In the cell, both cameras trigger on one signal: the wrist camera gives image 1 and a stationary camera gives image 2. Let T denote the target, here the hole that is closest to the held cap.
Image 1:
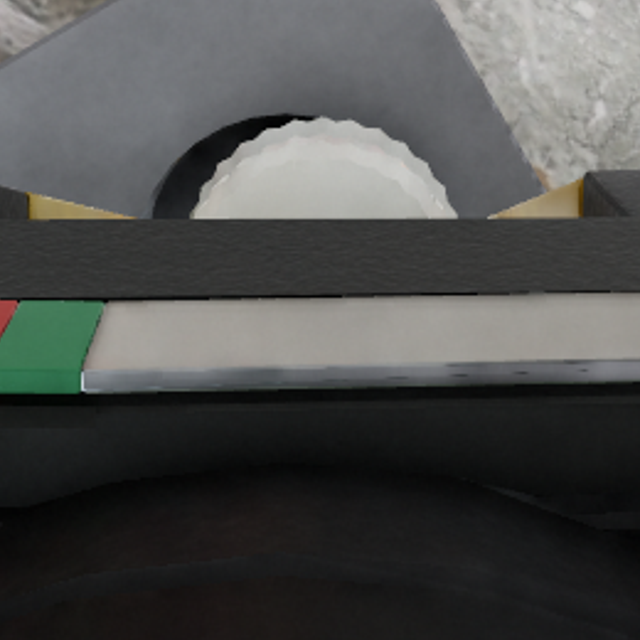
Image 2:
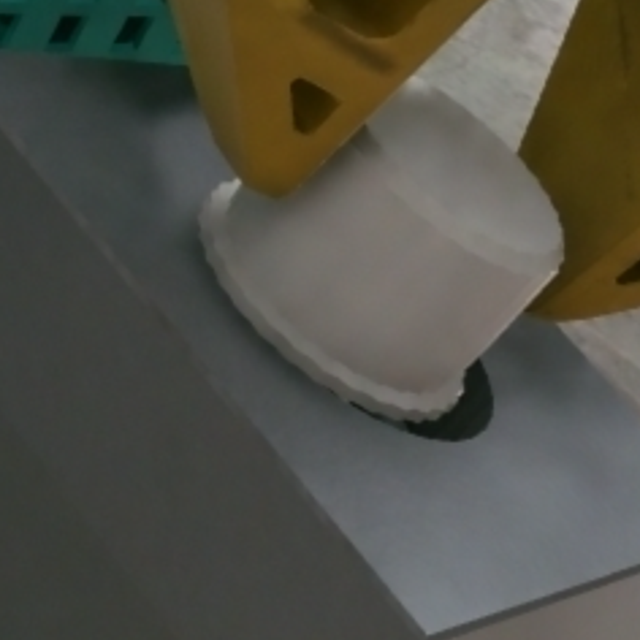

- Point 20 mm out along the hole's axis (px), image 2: (470, 174)
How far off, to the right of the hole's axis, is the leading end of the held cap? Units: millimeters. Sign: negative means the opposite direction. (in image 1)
4
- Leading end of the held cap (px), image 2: (330, 302)
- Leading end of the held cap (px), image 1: (323, 255)
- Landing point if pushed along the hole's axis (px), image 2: (325, 308)
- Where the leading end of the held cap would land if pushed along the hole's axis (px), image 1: (323, 254)
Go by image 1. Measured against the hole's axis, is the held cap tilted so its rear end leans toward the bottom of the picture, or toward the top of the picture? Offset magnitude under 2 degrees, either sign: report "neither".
neither
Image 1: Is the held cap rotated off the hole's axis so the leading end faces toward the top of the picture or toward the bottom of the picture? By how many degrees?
Down, 1 degree
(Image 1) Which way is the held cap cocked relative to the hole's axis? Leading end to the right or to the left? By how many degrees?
Right, 1 degree
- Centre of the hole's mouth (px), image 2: (355, 313)
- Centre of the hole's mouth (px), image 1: (285, 266)
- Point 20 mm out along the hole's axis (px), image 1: (280, 301)
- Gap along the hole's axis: 1 mm
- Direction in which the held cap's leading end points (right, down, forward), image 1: [0.03, -0.02, 1.00]
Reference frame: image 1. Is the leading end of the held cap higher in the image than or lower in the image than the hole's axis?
Higher
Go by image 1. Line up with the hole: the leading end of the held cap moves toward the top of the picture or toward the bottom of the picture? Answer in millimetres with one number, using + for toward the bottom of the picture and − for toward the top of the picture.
2
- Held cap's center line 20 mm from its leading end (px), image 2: (451, 164)
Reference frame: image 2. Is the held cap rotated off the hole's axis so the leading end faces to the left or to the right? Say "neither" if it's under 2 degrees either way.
neither
